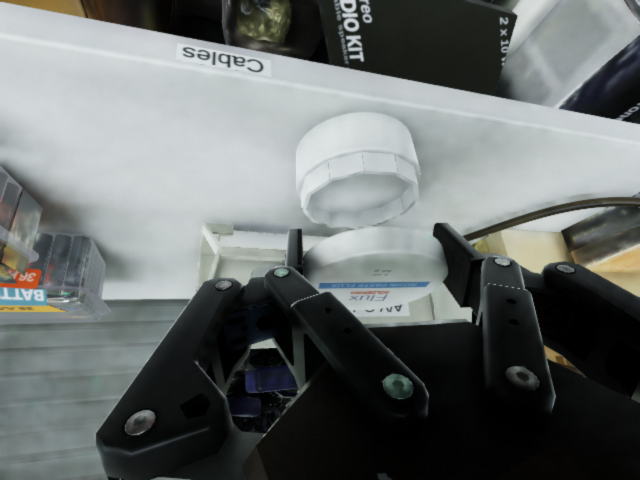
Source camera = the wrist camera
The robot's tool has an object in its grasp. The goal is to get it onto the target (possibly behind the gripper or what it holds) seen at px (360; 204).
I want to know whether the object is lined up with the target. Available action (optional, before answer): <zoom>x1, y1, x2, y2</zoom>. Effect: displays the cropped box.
<zoom>270, 80, 490, 300</zoom>
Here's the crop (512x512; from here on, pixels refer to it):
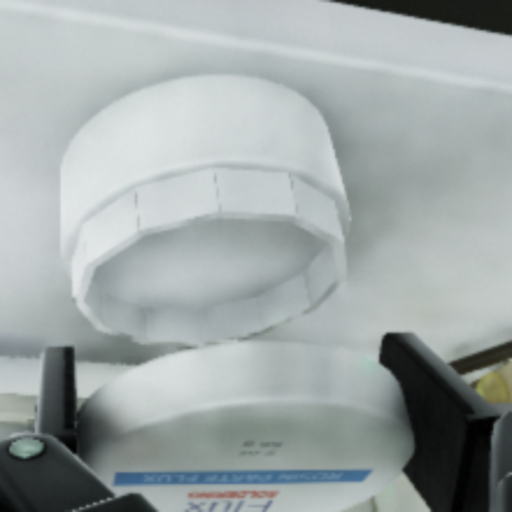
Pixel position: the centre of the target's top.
(210, 289)
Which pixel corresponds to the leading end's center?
(232, 422)
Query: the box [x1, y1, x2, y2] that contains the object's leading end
[70, 335, 400, 484]
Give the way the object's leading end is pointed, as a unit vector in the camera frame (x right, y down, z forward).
[-0.06, -0.86, 0.50]
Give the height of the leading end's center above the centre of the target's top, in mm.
29.5
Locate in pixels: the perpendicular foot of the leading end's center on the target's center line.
(229, 422)
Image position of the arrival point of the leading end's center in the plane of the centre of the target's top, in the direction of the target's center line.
(214, 290)
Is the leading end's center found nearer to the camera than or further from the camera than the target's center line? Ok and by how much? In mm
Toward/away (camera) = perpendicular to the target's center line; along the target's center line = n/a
0.7 mm further
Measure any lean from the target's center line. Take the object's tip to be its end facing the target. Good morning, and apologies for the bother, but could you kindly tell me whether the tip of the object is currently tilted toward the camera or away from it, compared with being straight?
Away
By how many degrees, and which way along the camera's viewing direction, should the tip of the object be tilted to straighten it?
7.4° toward the camera
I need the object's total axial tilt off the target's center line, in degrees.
7.4
